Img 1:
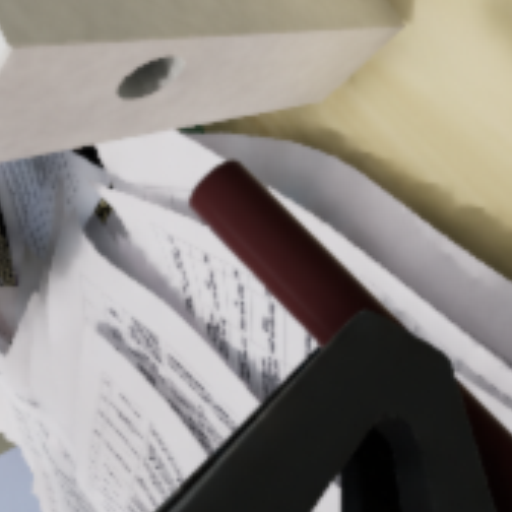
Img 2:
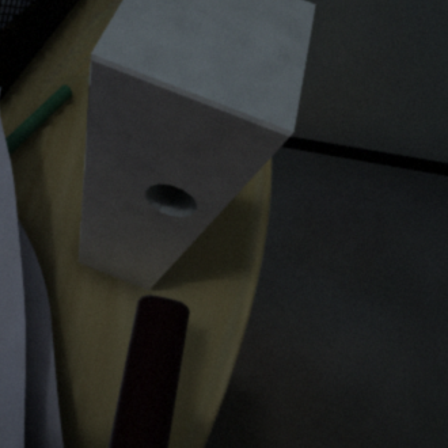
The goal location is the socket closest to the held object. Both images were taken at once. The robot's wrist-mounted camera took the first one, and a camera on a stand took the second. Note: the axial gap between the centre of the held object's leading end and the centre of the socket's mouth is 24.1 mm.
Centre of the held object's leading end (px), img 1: (208, 177)
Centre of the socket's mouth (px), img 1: (151, 78)
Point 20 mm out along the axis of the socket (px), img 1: (202, 166)
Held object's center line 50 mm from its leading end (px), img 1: (442, 417)
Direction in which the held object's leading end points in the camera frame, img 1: [-0.68, -0.68, 0.27]
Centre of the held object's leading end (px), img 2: (165, 298)
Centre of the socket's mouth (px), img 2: (170, 201)
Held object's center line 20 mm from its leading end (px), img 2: (145, 407)
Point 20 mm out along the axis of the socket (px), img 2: (145, 277)
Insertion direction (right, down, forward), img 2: [0.33, -0.83, 0.45]
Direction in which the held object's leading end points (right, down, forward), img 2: [0.20, -0.94, 0.28]
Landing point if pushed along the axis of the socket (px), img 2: (195, 199)
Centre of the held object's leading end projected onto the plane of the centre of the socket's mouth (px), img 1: (142, 64)
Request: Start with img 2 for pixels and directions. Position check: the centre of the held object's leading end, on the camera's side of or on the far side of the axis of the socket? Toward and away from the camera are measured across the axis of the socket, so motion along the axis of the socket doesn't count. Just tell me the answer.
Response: Camera's side
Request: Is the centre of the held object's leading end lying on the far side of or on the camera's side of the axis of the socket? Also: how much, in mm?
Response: Camera's side, 4.4 mm
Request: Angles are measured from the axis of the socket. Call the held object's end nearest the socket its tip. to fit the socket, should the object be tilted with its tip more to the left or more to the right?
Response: right
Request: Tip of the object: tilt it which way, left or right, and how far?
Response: 7° to the right
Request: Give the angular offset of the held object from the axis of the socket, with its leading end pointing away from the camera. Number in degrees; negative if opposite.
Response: -12
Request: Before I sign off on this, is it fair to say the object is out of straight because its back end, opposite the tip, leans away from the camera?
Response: Yes
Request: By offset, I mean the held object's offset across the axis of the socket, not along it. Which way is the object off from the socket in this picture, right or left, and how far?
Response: Right, 5.3 mm
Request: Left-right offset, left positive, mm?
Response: -5.3 mm
